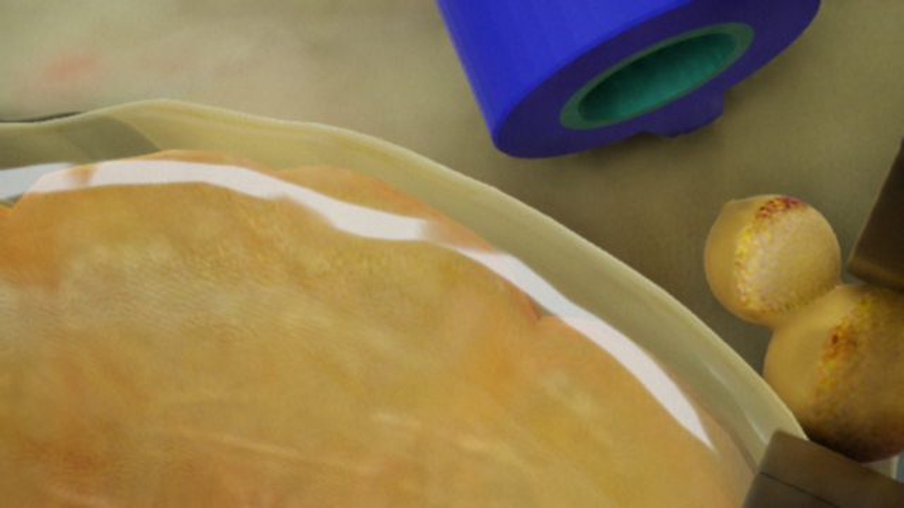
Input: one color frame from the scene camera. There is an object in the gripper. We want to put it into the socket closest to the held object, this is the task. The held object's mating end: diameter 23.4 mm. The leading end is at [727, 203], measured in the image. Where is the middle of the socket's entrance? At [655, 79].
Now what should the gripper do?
Tilt the object's rear end 12 degrees left and 2 degrees away from the camera, pivoting on its leading end. Shift the object 2.0 mm left and 2.6 mm towards the camera. Then guide it straight in.
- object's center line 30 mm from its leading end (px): [857, 372]
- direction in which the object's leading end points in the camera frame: [-0.52, -0.80, 0.30]
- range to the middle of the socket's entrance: 16.1 cm
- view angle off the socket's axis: 73 degrees
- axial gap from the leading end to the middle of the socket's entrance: 21.3 mm
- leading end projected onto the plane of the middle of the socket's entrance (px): [670, 78]
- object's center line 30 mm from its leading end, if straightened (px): [815, 394]
